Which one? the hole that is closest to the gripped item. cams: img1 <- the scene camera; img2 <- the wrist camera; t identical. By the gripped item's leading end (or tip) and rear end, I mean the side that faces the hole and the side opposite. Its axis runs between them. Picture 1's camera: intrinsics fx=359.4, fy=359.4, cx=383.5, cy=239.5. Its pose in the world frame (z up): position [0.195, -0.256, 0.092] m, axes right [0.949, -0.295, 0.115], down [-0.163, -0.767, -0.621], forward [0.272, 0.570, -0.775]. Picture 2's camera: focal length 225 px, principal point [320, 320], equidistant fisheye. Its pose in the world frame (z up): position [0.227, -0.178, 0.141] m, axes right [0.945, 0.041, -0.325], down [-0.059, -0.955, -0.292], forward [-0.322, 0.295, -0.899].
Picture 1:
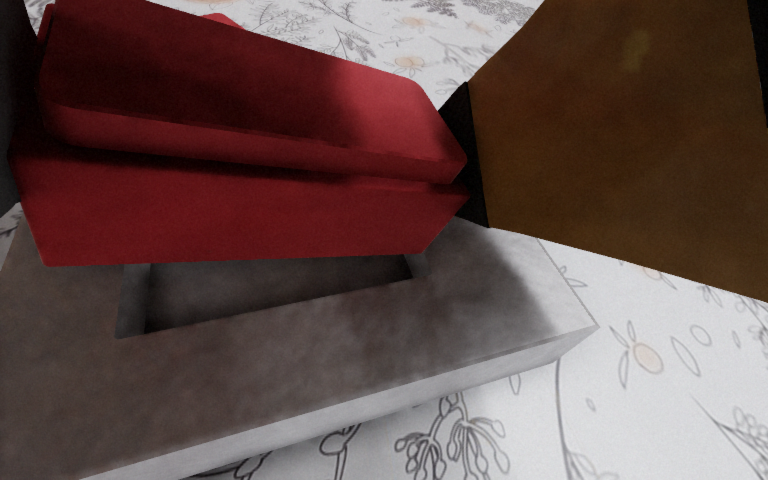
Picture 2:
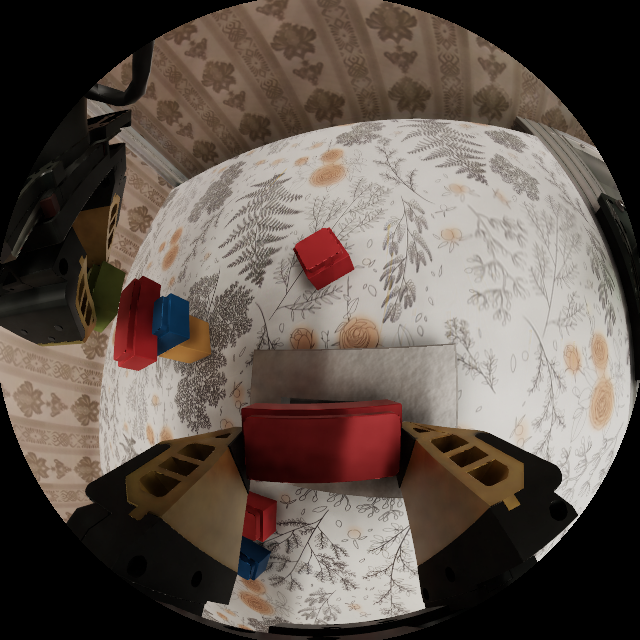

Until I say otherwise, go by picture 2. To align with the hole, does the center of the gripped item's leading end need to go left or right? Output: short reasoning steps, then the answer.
Leading end at [322, 435], hole at [333, 430]
Gap along the axis ≈ 16.1 mm
Pushed straight in, it lands at [331, 430]
Its miss has a component of 1.6 px left
Scale that way ≈ 1.81 px/mm
Offset = 1.6 / 1.81 = 0.9 mm
=> right
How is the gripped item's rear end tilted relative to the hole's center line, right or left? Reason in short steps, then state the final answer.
Leading end at [322, 435]
20 mm back along its center line: [322, 448]
If it were straight, that would be at [305, 445]
The difference has a component of 15.9 px right
At about 2.47 px/mm, that's 15.9 / 2.47 = 6.4 mm
Its rear end leans asin(6.4 / 20) = 19° that way, so its leading end points left
=> right
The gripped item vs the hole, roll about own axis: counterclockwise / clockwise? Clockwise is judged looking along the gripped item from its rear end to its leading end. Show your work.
Across its leading end, its midline runs from [255, 434] to [388, 430]
Matched to the hole, that would run from [255, 430] to [388, 434]
So it's rolled about 4° counterclockwise
=> counterclockwise
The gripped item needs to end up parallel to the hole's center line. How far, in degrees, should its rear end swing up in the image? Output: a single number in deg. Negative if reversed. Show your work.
Leading end at [322, 435]
20 mm back along its center line: [322, 448]
If it were straight, that would be at [305, 445]
The difference has a component of 3.1 px down in the image
At about 2.41 px/mm, that's 3.1 / 2.41 = 1.3 mm
Its rear end leans asin(1.3 / 20) = 4° that way, so its leading end points up in the image
=> 4
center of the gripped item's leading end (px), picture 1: [268, 193]
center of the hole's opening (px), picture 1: [281, 242]
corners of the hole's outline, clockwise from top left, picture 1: [132, 211], [390, 179], [433, 274], [113, 340]
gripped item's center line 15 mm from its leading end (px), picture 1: [287, 133]
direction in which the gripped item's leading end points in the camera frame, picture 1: [-0.43, 0.60, 0.67]
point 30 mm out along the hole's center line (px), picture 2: [313, 442]
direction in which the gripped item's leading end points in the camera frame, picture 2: [0.00, 0.25, 0.97]
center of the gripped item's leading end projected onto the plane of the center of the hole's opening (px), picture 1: [277, 243]
